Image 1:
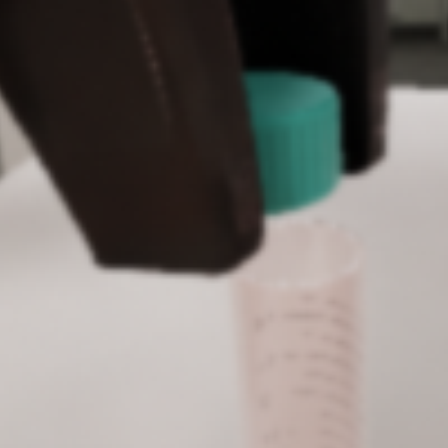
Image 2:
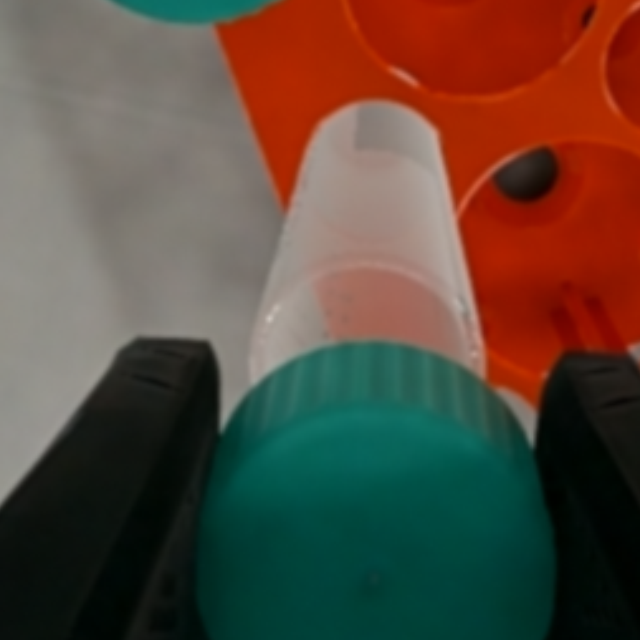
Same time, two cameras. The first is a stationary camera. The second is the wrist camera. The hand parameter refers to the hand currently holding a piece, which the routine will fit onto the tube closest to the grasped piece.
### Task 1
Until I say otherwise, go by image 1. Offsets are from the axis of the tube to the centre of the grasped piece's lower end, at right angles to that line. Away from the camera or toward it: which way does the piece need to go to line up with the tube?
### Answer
toward
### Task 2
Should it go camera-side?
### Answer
Yes.
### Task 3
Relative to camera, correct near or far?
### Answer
Near
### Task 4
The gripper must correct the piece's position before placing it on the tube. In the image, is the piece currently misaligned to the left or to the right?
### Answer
To the left
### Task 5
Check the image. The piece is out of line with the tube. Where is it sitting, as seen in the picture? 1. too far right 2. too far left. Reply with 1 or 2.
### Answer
2
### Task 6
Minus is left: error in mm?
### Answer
-4.9 mm
